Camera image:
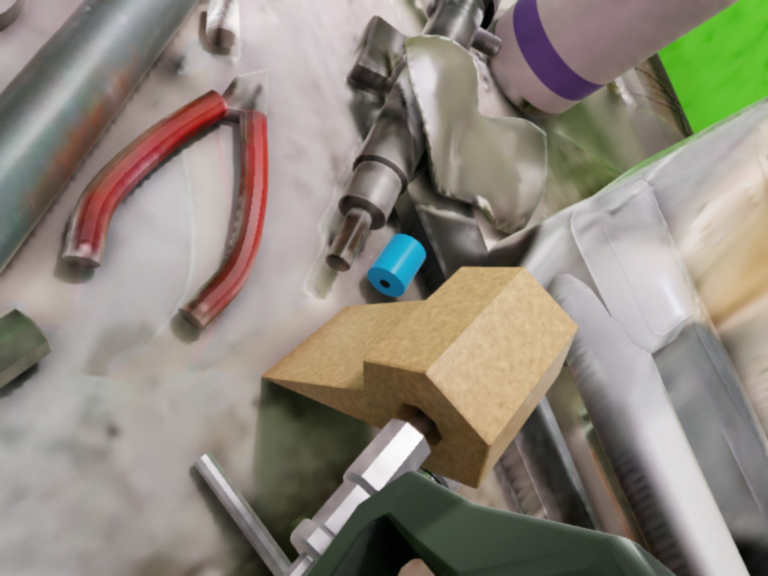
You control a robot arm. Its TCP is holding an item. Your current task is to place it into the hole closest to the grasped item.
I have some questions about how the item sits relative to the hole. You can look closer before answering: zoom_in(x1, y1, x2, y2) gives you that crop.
zoom_in(280, 326, 530, 576)
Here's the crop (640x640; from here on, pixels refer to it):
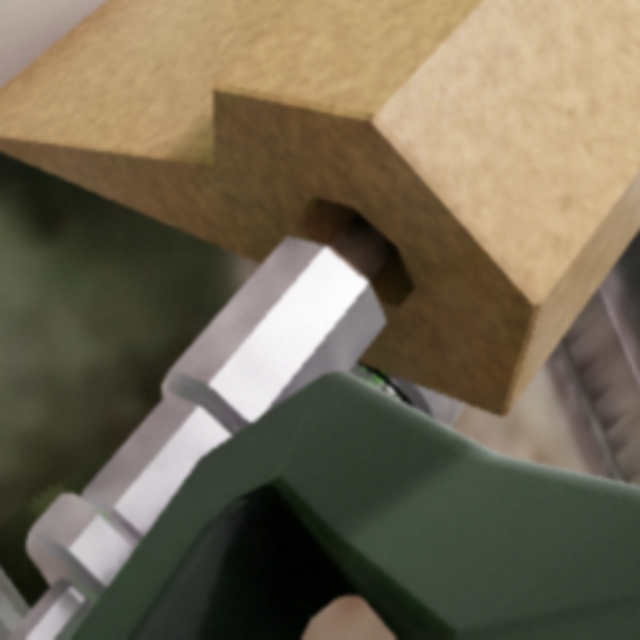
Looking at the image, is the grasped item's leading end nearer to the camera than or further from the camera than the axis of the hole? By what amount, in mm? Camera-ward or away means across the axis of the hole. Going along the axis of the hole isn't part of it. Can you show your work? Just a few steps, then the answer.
Leading end at [333, 282], hole at [355, 252]
Gap along the axis ≈ 5.4 mm
Pushed straight in, it lands at [369, 242]
Its miss has a component of 16.5 px nearer to the camera
Scale that way ≈ 4.93 px/mm
Offset = 16.5 / 4.93 = 3.3 mm
Answer: nearer, 3.3 mm
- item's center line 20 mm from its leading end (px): [191, 455]
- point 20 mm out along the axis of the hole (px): [218, 409]
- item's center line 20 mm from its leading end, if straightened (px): [187, 451]
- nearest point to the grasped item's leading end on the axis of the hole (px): [320, 292]
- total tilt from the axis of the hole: 1 degree
